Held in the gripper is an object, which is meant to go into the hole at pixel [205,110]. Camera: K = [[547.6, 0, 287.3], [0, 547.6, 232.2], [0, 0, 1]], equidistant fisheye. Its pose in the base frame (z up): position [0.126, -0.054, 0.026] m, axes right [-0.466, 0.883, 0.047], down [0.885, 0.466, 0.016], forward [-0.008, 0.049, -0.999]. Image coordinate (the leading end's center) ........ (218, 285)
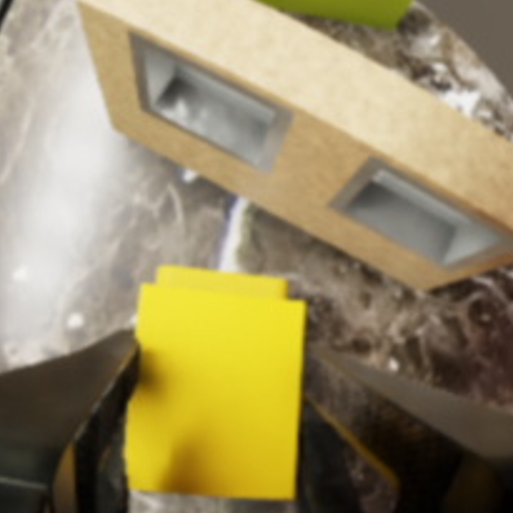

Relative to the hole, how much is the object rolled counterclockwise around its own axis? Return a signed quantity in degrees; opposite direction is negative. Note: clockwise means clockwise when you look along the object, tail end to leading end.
-2

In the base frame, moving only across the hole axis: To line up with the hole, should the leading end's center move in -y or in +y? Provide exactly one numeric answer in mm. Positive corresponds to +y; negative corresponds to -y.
-23

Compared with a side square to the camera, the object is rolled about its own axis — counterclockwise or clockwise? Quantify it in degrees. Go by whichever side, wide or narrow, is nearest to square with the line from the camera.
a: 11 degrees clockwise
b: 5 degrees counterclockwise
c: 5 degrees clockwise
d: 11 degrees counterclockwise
c

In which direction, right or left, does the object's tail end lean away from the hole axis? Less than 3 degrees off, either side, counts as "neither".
right

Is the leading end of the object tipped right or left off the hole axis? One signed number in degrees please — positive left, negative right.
21

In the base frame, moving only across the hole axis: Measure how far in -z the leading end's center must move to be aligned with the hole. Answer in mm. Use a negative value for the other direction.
1

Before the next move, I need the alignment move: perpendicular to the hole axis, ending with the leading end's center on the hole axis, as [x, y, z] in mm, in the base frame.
[0.2, -22.5, -0.9]

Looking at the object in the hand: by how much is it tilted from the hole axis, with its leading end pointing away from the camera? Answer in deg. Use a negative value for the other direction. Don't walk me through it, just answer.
8

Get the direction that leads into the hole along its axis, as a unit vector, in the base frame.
[-0.96, 0.00, -0.27]

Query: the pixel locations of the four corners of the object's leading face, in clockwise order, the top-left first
(157, 263), (291, 278), (266, 302), (157, 290)

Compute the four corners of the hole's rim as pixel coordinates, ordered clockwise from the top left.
(143, 46), (275, 112), (256, 164), (151, 109)

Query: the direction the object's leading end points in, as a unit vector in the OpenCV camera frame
[0.06, -0.95, 0.32]

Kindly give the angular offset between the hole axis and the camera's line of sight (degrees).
67 degrees

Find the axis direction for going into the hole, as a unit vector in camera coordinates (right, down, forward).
[0.44, -0.86, 0.28]

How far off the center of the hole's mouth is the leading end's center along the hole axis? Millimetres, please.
35 mm

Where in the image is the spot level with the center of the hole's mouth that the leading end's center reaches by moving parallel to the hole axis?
(289, 152)

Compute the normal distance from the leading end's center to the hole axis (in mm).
23 mm
